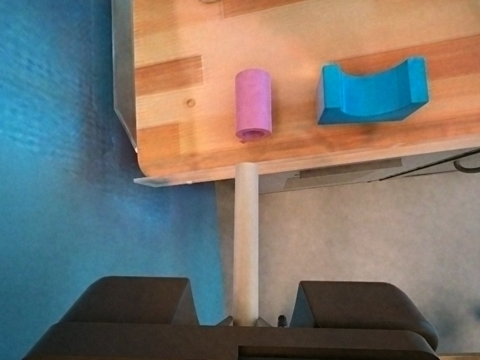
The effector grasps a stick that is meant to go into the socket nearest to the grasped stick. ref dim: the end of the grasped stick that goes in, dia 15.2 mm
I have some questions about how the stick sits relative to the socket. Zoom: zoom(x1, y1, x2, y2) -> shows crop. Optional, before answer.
zoom(130, 80, 310, 260)
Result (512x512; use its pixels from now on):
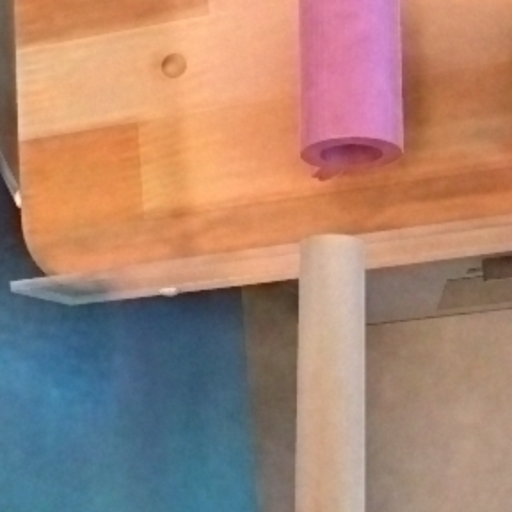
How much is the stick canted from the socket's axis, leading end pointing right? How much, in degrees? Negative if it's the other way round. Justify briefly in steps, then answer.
Leading end at (332,241)
50 mm back along its center line: (329,464)
If it were straight, that would be at (334,463)
The difference has a component of 5.3 px left
At about 4.56 px/mm, that's 5.3 / 4.56 = 1.2 mm
Its back end leans asin(1.2 / 50) = 1° that way, so its leading end points right
=> 1
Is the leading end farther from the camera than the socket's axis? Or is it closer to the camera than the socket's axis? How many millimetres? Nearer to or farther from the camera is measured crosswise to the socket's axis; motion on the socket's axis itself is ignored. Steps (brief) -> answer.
Leading end at (332,241), socket at (351,154)
Gap along the axis ≈ 24.4 mm
Pushed straight in, it lands at (331,139)
Its miss has a component of 15.4 px closer to the camera
Scale that way ≈ 1.37 px/mm
Offset = 15.4 / 1.37 = 11.2 mm
=> closer, 11.2 mm
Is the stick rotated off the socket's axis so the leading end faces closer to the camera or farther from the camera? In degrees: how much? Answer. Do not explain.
farther, 3 degrees
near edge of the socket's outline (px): (351,144)
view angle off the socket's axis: 71 degrees
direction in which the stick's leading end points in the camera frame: [0.02, -0.98, 0.18]
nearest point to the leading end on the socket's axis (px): (352,249)
